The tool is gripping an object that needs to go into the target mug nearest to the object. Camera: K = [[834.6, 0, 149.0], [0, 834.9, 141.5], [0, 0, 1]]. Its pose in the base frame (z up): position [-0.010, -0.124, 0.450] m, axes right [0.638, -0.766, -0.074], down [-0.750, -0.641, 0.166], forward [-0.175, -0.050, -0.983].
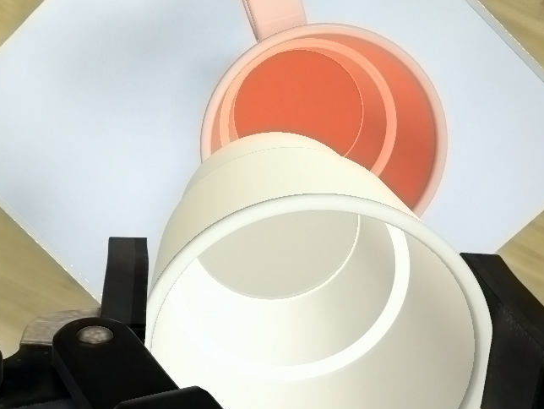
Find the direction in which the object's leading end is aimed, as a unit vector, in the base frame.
[0.07, 0.11, -0.99]
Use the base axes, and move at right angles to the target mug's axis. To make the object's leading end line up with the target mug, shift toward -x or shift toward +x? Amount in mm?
21.7 mm +x
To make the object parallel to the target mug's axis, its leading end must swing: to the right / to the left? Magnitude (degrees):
2° right
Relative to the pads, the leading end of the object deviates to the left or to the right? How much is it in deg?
1° right
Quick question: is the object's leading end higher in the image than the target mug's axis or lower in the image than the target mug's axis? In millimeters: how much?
17.4 mm lower
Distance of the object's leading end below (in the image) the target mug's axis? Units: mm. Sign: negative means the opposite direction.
17.4
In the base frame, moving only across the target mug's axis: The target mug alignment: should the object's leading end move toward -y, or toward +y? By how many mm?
1.2 mm +y
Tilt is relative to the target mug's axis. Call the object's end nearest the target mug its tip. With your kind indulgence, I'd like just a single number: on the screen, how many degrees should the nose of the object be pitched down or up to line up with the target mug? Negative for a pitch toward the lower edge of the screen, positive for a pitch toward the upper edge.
-7°
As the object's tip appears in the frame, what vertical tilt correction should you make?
Tip tilted down
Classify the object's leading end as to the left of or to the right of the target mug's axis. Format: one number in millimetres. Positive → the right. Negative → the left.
-12.9
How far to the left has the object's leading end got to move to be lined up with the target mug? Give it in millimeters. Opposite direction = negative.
-12.9
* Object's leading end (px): (271, 220)
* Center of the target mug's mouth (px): (322, 146)
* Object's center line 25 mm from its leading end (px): (284, 262)
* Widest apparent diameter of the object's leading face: 188 px
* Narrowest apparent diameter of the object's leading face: 172 px
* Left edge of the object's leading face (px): (178, 219)
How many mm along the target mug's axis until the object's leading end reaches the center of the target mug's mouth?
Unclear from nearly end-on: about 0 to 20 mm. A side view would settle it.
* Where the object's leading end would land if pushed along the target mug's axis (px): (269, 212)
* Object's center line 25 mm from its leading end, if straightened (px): (279, 249)
